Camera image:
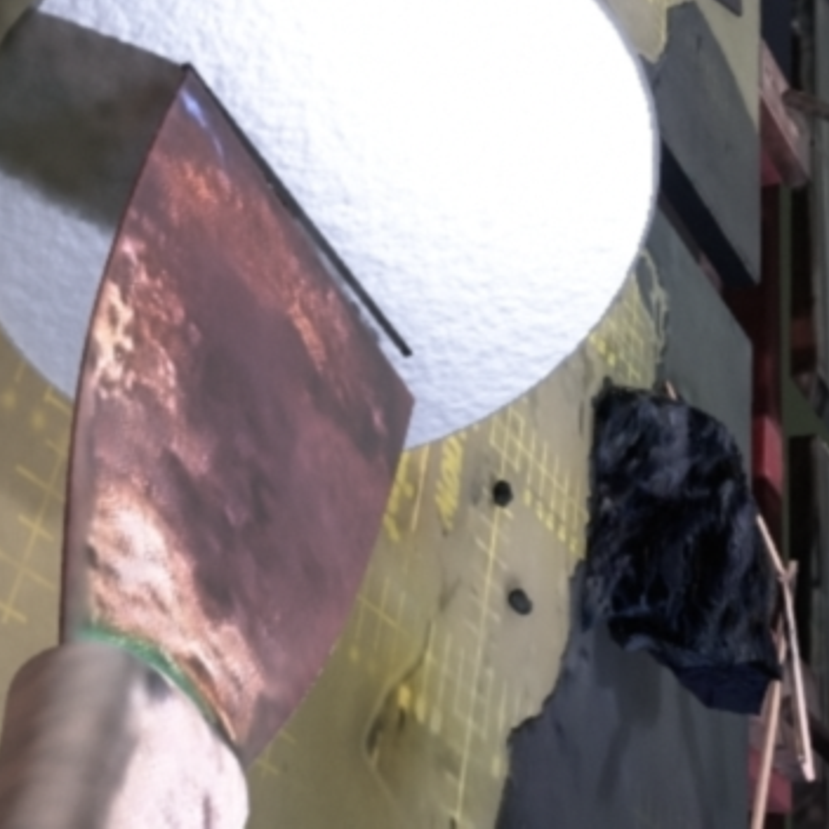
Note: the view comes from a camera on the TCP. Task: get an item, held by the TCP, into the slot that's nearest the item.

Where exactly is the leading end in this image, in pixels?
(307, 243)

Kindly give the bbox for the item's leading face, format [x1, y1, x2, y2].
[189, 67, 412, 399]

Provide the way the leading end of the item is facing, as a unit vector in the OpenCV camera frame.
[0.25, -0.55, 0.80]

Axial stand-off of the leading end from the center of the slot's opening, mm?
7.0 mm

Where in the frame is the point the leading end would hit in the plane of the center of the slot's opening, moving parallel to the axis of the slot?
(304, 222)

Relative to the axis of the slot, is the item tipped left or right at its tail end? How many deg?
left, 15°

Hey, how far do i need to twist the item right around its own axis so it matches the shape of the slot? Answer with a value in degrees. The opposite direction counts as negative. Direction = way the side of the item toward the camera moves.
+1

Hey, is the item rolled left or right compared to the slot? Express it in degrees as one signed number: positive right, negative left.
-1

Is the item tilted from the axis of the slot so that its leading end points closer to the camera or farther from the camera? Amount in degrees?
farther, 4°

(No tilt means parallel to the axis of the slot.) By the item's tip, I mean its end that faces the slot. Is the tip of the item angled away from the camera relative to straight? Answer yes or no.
yes
